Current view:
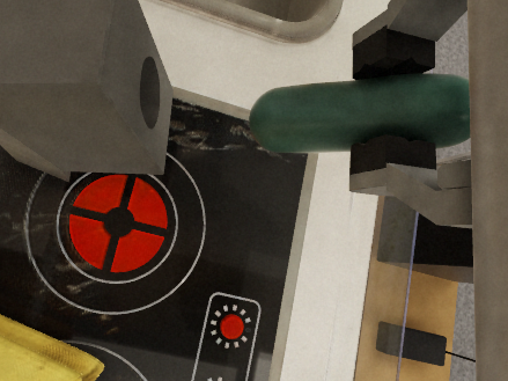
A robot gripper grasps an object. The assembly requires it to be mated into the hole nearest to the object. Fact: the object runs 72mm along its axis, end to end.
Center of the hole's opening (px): (150, 92)
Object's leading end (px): (250, 121)
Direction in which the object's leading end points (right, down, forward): [-0.91, -0.01, 0.41]
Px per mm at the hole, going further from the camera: 0.8
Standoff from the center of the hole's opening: 35 mm
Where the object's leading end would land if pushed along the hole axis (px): (158, 120)
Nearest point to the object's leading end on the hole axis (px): (250, 91)
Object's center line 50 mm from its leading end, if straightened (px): (396, 123)

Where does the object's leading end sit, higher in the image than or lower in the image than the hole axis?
Lower

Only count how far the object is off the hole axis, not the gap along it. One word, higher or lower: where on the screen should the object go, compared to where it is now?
higher

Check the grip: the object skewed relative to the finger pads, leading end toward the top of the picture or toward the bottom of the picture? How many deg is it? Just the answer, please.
0°

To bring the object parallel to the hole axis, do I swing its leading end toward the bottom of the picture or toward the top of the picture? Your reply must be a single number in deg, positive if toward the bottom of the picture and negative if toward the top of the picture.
-4

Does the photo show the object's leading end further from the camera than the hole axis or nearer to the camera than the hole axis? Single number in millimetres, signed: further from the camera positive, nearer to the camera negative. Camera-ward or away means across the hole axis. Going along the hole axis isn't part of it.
11

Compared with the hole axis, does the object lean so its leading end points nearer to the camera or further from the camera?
Further
